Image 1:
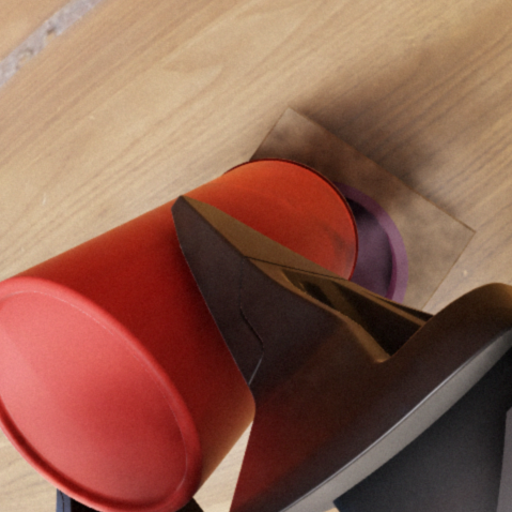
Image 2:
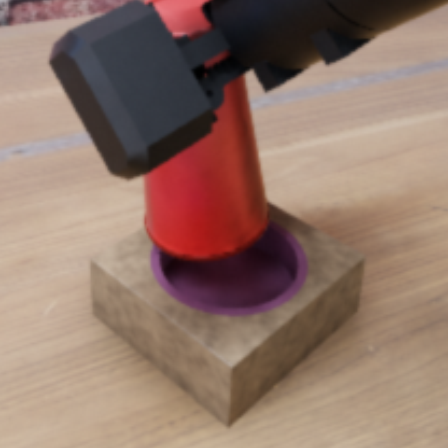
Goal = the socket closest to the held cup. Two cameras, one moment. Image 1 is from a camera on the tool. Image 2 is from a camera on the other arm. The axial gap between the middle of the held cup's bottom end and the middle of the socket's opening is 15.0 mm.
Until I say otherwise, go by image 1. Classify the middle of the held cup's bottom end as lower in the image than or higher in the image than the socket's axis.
Higher

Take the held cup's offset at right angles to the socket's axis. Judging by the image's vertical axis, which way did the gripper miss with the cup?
Up

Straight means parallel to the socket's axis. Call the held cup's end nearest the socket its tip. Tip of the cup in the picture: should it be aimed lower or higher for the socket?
lower

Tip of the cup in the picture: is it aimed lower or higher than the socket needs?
higher

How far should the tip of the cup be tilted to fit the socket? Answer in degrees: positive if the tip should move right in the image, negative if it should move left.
-6°

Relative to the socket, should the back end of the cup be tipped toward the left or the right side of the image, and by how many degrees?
Toward the right side, 6 degrees
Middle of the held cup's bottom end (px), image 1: [273, 241]
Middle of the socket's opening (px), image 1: [311, 274]
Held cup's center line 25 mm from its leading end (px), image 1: [256, 257]
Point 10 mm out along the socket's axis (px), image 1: [310, 278]
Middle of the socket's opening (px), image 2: [228, 258]
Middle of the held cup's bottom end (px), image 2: [207, 215]
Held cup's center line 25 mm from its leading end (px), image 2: [203, 182]
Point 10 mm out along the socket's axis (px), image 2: [229, 244]
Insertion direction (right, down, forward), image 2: [-0.02, 0.91, 0.41]
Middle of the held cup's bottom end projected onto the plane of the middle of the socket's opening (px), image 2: [206, 236]
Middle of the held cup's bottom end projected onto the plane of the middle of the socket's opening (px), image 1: [278, 237]
